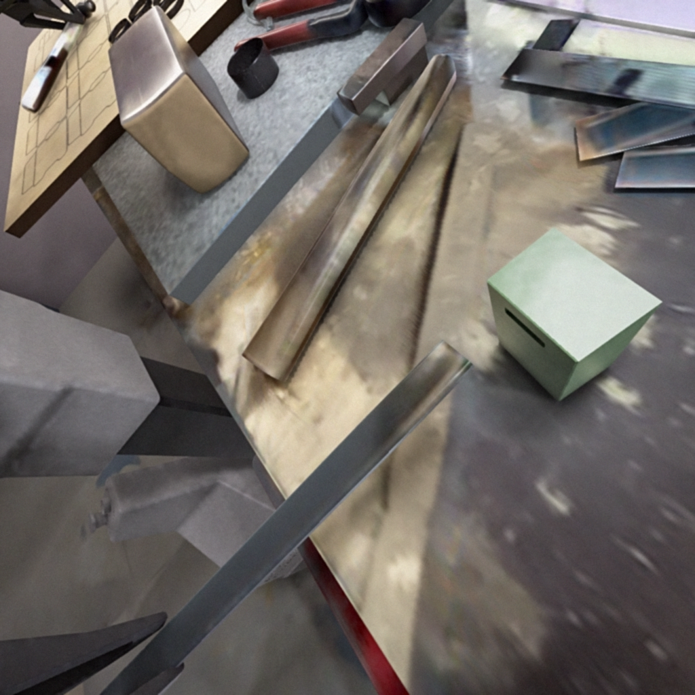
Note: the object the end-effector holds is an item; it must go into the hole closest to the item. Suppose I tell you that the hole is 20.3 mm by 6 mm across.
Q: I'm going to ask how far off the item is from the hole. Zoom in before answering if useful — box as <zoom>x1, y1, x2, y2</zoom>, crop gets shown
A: <zoom>320, 240, 590, 510</zoom>
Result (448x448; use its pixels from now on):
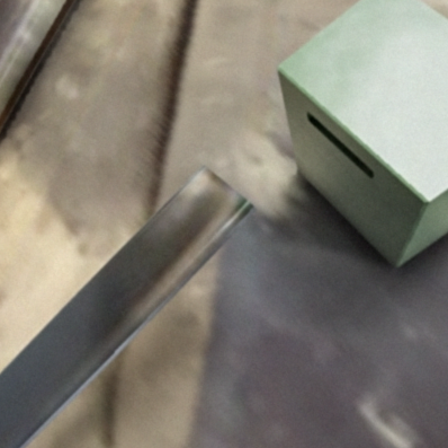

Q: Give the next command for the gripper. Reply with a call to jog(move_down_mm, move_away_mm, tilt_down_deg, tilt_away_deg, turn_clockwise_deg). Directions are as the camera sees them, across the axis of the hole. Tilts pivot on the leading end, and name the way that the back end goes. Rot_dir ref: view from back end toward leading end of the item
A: jog(7.6, 1.5, -8, -1, 20)
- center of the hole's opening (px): [338, 144]
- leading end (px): [229, 186]
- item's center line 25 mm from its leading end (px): [155, 261]
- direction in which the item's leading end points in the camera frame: [0.67, -0.73, -0.15]
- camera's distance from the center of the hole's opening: 14.5 cm
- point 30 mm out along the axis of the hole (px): [231, 226]

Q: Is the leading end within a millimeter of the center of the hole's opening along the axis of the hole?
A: no
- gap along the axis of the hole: 24.5 mm
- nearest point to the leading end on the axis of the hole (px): [250, 211]
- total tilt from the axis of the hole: 8 degrees
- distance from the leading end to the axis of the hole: 7.7 mm
